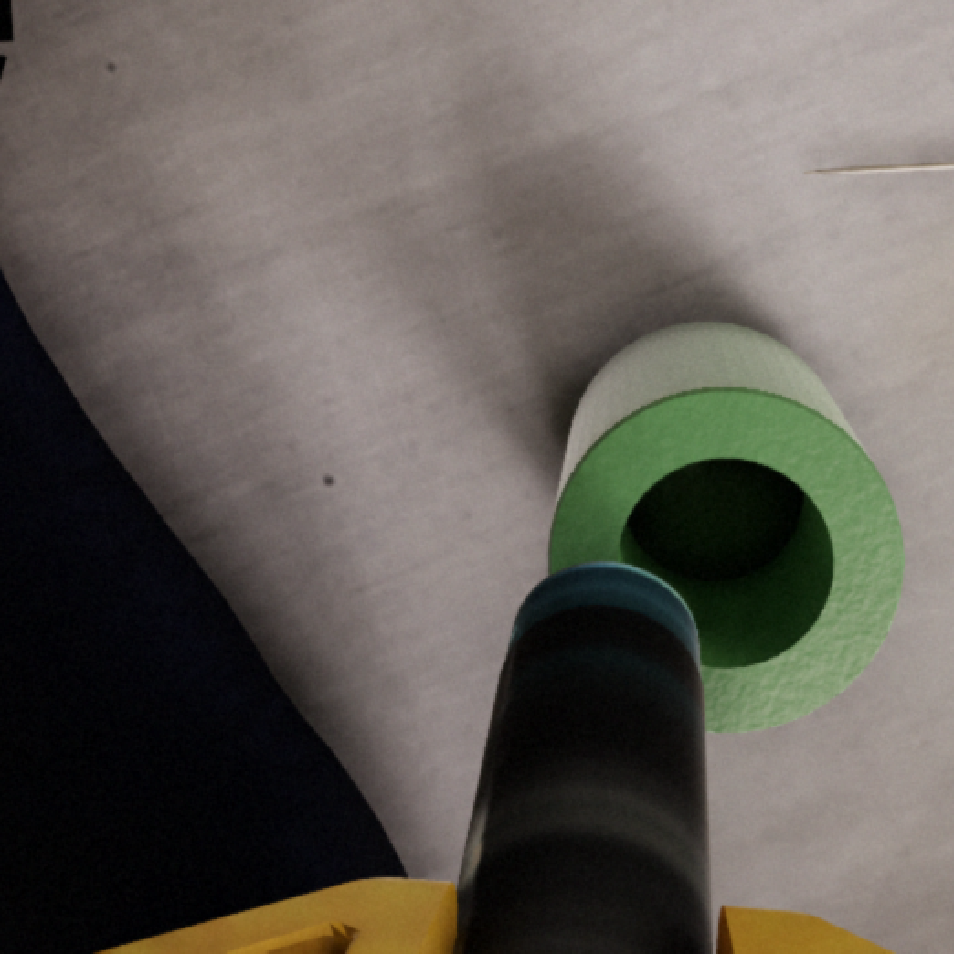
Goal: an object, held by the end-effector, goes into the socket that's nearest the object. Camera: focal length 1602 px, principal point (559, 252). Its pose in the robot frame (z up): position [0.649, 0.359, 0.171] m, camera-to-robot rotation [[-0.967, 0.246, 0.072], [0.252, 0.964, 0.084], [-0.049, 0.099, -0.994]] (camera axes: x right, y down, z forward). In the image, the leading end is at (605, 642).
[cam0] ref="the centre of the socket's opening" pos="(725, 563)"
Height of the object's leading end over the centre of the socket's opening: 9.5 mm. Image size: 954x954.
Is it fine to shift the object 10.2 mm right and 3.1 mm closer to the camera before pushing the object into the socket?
No. Swing the object's tail end 2° right and 14° closer to the camera, pivoting on its leading end. Then make that move, and slide it straight in.
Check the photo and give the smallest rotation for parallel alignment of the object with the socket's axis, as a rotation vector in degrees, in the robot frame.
[13, -5, 0]
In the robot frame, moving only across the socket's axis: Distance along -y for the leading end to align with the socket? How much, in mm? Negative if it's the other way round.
1.1
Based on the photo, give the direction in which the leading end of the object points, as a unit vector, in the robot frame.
[-0.09, -0.23, -0.97]
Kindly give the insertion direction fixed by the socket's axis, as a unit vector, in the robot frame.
[0.00, 0.00, -1.00]
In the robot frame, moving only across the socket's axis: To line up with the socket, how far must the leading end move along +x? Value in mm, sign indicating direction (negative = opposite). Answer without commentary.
-10.6
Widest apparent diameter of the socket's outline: 216 px
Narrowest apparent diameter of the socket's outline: 209 px
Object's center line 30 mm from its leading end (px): (582, 919)
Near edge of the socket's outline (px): (719, 457)
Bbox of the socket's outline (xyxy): [618, 458, 833, 667]
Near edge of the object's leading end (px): (598, 560)
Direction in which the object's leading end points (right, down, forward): [0.07, -0.34, 0.94]
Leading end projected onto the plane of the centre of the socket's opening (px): (607, 604)
